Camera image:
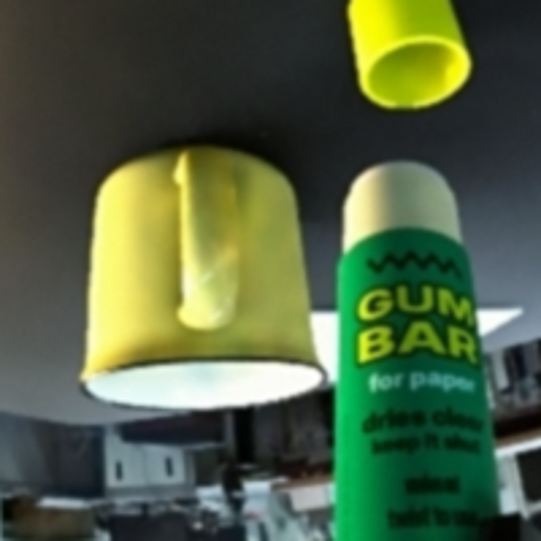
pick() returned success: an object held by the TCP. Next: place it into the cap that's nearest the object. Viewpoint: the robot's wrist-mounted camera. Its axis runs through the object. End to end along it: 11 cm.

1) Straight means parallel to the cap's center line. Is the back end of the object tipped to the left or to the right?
left
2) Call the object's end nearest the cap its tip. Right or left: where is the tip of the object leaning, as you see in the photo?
right
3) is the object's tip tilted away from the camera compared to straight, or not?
yes
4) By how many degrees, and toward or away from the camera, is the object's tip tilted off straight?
17 degrees, away from the camera.
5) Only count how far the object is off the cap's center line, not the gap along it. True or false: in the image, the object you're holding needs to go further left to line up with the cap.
False
